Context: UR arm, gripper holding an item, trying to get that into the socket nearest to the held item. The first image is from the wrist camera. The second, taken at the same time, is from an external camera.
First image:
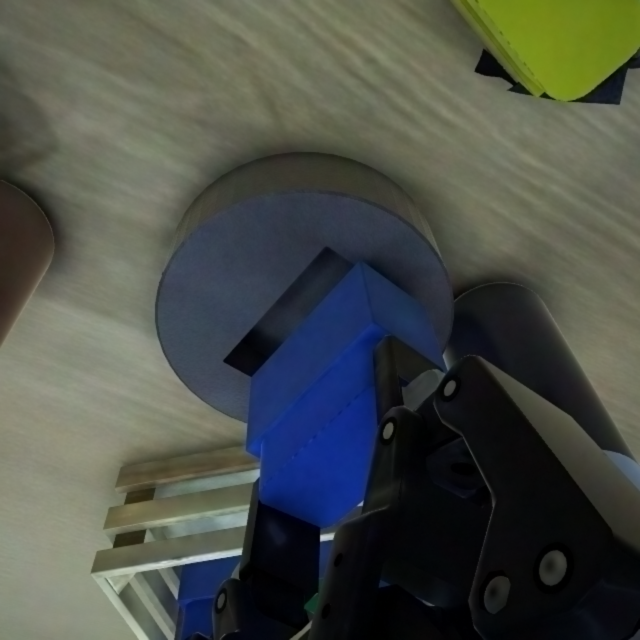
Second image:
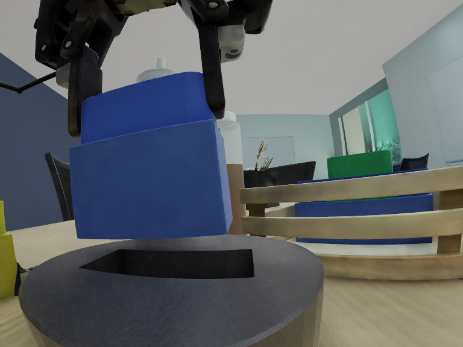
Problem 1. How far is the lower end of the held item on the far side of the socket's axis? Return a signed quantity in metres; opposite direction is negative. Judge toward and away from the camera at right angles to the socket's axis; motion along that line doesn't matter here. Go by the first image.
-0.0002

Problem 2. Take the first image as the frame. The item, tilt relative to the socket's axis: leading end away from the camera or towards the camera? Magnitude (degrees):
away, 3°

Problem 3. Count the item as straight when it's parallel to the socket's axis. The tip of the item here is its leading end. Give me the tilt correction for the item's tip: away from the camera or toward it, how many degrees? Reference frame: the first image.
Toward the camera, 3°
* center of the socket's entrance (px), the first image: (306, 328)
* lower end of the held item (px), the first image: (335, 344)
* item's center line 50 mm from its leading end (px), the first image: (346, 441)
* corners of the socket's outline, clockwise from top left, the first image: (326, 245), (395, 293), (289, 397), (222, 361)
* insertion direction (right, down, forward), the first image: [-0.04, -0.59, 0.81]
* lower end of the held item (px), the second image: (155, 230)
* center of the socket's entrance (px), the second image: (168, 262)
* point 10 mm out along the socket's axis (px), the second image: (165, 236)
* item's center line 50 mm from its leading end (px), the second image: (145, 113)
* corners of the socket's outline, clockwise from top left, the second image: (77, 267), (119, 248), (252, 248), (255, 277)
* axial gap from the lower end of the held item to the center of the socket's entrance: 0.0111 m
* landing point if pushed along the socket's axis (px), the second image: (158, 256)
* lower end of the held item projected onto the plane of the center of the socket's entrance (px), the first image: (333, 325)

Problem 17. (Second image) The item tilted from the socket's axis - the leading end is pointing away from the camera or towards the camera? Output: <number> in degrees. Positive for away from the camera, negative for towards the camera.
1
